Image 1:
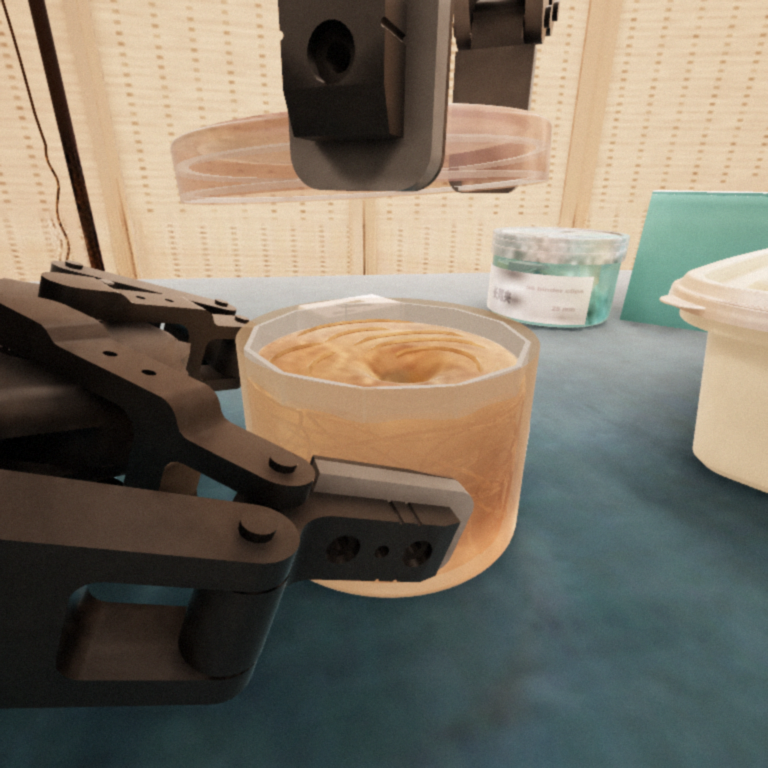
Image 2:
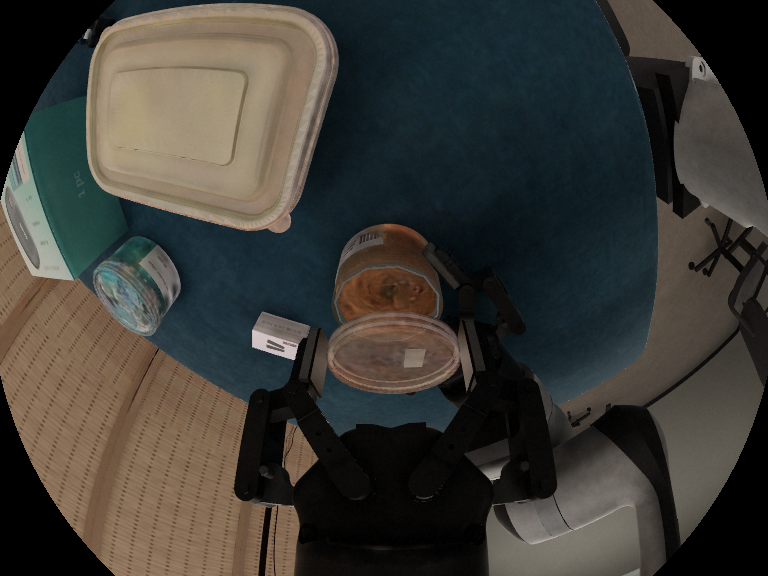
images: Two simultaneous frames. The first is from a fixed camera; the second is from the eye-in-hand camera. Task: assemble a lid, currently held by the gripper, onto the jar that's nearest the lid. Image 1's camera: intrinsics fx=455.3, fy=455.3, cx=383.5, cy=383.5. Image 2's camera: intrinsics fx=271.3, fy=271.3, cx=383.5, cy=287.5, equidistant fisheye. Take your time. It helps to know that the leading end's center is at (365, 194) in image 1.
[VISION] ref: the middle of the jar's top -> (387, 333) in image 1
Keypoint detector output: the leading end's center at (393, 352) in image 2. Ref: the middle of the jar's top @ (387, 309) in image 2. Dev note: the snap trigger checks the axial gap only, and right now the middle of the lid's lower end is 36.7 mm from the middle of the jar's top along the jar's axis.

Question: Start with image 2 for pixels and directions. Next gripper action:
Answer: Tilt the lid's back end 5° closer to the camera, pivoting on its leading end. Move the lid 3.8 mm left and 5.0 mm closer to the camera. Then guide it straight on.
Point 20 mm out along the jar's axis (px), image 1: (389, 262)
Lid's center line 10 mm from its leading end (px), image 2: (393, 365)
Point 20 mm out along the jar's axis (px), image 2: (387, 329)
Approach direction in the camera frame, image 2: [0.00, -0.64, 0.77]
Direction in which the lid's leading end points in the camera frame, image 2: [0.01, -0.70, 0.71]
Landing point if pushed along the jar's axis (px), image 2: (392, 313)
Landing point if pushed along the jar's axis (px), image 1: (365, 334)
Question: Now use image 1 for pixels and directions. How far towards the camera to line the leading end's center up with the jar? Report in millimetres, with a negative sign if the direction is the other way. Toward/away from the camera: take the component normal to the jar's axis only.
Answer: -1.2
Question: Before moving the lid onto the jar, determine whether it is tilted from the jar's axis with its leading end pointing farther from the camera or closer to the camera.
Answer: Closer
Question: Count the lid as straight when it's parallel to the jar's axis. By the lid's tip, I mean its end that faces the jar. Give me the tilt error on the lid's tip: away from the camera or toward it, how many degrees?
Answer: Toward the camera, 2°
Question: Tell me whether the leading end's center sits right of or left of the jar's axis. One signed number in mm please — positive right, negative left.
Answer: -6.2
